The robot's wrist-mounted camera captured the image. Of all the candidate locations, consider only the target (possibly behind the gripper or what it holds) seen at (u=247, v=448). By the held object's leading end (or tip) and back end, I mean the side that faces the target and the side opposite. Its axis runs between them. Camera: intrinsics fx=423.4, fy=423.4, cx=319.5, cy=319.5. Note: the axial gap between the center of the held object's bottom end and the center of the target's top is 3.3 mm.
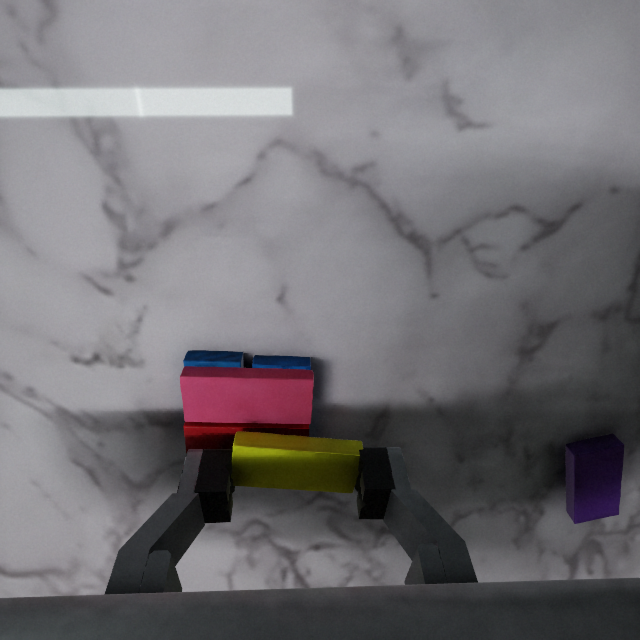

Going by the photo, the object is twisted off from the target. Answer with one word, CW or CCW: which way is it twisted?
CW
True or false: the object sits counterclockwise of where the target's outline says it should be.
False.
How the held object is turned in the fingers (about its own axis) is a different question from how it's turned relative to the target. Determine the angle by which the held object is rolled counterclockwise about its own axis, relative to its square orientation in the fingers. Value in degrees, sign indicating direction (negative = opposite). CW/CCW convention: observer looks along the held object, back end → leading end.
-7
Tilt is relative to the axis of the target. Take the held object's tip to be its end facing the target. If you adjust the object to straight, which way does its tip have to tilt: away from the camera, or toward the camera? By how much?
Away from the camera, 4 degrees
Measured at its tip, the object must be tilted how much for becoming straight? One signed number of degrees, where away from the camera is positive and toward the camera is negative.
+4°
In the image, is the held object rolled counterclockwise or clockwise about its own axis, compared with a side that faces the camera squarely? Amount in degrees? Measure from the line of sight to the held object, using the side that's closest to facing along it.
Clockwise, 8°
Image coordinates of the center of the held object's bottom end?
[296, 455]
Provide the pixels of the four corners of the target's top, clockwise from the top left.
[182, 426], [310, 428], [307, 469], [187, 468]
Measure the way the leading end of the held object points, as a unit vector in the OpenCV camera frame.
[-0.06, -0.52, 0.85]
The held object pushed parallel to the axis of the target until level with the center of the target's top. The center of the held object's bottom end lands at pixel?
[296, 448]
